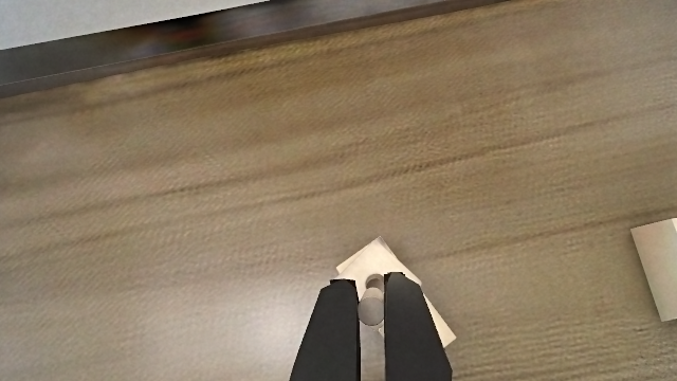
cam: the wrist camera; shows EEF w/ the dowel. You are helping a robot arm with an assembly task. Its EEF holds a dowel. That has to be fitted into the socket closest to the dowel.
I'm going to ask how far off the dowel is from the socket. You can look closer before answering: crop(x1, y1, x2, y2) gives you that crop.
crop(340, 250, 450, 360)
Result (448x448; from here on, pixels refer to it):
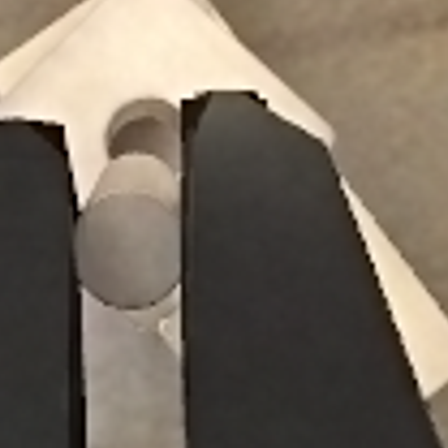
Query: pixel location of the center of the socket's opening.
x=149, y=140
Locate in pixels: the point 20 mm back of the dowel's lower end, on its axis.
x=134, y=216
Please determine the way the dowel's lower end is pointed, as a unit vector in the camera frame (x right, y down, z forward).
[0.10, 0.17, 0.98]
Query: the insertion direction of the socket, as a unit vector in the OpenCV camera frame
[0.06, 0.32, 0.95]
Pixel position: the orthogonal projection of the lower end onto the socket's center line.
x=150, y=136
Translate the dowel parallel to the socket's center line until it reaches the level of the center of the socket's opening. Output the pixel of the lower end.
x=136, y=201
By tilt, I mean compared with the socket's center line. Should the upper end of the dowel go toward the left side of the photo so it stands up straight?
No
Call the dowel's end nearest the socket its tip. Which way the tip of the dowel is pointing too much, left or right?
It points too much to the right.
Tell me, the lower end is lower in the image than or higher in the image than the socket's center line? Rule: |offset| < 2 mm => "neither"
Lower
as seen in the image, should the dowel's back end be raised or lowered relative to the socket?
it should be raised.
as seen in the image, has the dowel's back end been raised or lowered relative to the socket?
it's been lowered.
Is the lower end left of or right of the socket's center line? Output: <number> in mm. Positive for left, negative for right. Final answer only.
+1.5
